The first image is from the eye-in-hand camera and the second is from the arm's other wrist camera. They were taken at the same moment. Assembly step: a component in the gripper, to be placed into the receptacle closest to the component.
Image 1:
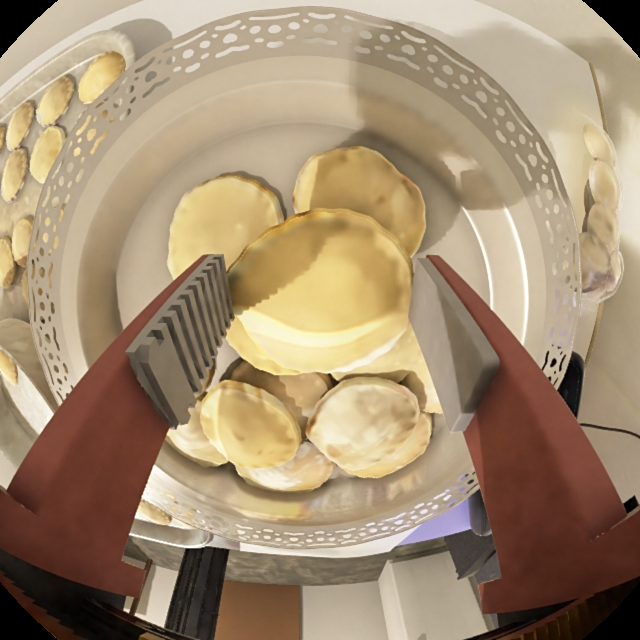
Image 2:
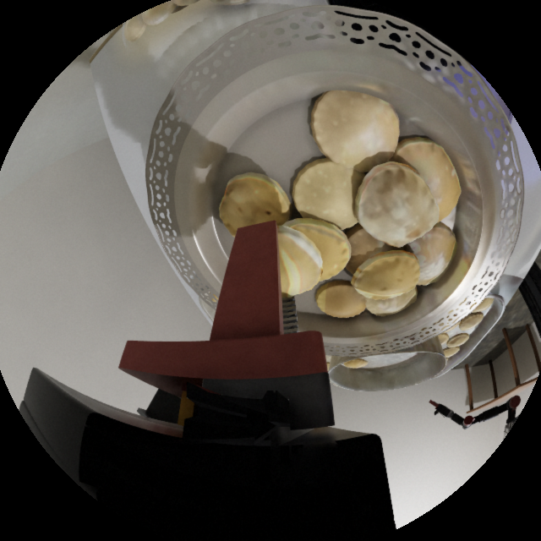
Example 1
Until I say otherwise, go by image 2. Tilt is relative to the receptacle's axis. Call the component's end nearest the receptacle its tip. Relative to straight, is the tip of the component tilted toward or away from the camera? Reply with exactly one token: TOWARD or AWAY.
TOWARD
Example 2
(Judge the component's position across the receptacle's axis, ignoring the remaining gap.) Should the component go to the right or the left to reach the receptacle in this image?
The right
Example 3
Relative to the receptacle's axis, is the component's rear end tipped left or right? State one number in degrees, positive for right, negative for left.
6
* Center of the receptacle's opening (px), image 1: (300, 342)
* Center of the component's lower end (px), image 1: (319, 298)
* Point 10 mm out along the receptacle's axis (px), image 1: (299, 353)
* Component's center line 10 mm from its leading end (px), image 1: (317, 310)
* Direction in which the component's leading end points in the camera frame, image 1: [0.03, -0.39, 0.92]
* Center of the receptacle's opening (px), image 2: (321, 254)
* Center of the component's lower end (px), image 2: (280, 266)
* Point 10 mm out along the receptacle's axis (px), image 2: (320, 263)
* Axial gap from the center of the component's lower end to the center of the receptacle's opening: 20 mm
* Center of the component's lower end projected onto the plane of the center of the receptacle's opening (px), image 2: (287, 246)
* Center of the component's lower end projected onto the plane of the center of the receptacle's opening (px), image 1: (317, 284)
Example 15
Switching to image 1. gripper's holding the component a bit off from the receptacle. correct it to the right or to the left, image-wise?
to the left
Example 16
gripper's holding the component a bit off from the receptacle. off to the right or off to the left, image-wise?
to the right
